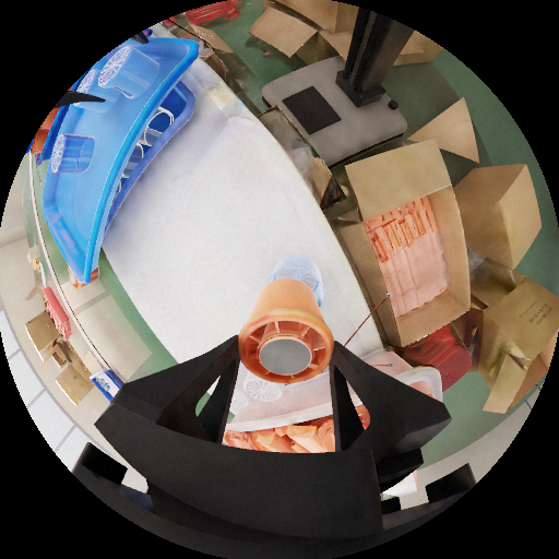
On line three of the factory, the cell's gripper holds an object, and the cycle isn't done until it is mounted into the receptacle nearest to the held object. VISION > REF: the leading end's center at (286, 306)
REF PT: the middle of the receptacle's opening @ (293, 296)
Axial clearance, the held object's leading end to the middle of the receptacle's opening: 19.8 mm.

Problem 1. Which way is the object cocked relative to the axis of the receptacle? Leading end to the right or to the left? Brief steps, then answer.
Leading end at (286, 306)
50 mm back along its center line: (285, 347)
If it were straight, that would be at (277, 345)
The difference has a component of 8.2 px to the right
At about 1.68 px/mm, that's 8.2 / 1.68 = 4.9 mm
Its rear end leans asin(4.9 / 50) = 6° that way, so its leading end points to the left
=> Left
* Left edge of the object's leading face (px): (256, 301)
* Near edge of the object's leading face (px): (292, 278)
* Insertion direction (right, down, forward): [0.14, -0.35, 0.93]
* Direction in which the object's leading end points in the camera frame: [0.04, -0.38, 0.93]
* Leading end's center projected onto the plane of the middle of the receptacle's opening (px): (289, 296)
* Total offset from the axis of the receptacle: 4.0 mm
